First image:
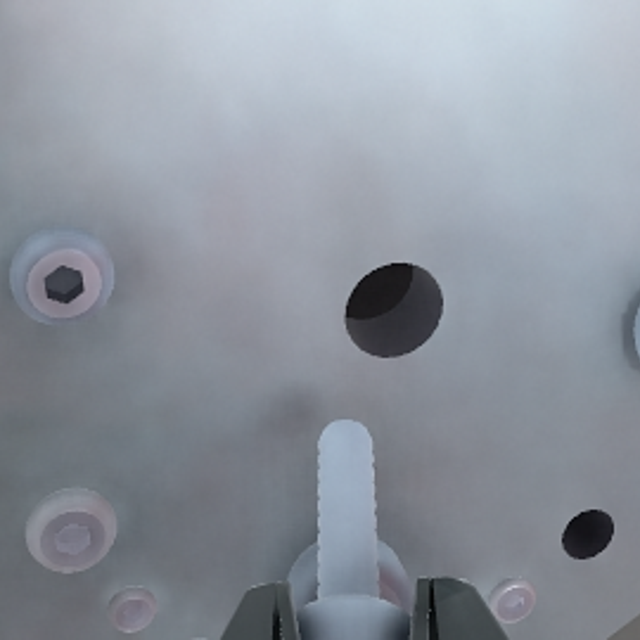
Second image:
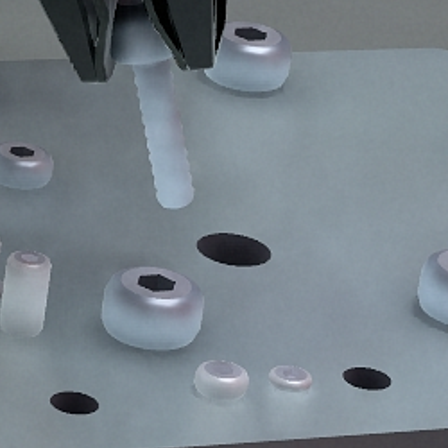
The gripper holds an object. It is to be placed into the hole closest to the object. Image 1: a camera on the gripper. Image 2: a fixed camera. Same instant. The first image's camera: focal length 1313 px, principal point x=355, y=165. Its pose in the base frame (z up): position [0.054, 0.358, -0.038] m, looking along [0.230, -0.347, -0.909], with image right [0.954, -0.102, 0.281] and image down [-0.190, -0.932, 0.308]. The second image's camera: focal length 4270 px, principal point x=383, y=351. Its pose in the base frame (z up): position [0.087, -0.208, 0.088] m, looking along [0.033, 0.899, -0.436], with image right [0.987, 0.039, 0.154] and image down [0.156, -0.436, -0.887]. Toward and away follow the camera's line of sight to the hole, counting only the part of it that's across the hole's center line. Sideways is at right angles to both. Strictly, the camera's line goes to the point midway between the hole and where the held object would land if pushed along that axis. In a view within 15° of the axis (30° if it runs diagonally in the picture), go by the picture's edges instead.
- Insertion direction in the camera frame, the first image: [-0.28, -0.31, 0.91]
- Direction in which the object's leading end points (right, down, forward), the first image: [-0.02, -0.48, 0.88]
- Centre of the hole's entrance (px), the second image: x=233, y=249
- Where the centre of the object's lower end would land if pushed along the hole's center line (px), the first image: x=320, y=392
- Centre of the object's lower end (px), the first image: x=345, y=438
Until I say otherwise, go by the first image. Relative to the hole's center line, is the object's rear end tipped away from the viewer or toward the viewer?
Away
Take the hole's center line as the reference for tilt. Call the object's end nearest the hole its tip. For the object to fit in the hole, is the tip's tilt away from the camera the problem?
No
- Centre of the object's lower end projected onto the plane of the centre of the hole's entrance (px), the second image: x=167, y=261
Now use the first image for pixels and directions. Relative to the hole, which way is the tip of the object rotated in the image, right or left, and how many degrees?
Right, 18 degrees
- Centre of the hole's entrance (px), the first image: x=394, y=310
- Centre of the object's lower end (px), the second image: x=176, y=199
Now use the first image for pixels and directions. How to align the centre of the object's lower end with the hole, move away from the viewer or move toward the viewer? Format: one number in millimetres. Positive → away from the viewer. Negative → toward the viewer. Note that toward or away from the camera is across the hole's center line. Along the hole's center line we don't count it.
-3
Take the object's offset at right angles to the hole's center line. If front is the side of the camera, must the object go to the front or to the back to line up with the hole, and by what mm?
To the front, 3 mm.
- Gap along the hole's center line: 9 mm
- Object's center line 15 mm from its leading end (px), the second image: x=158, y=100
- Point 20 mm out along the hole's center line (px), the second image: x=255, y=110
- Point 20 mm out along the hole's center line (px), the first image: x=469, y=409
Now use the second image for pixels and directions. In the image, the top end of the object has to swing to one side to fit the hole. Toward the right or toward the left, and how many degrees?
Toward the right, 16°
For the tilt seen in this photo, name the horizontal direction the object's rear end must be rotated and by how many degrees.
Right, 16°
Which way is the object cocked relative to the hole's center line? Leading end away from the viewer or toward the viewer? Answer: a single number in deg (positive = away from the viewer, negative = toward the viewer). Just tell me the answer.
9
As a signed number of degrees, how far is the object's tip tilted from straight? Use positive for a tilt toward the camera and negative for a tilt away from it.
-9°
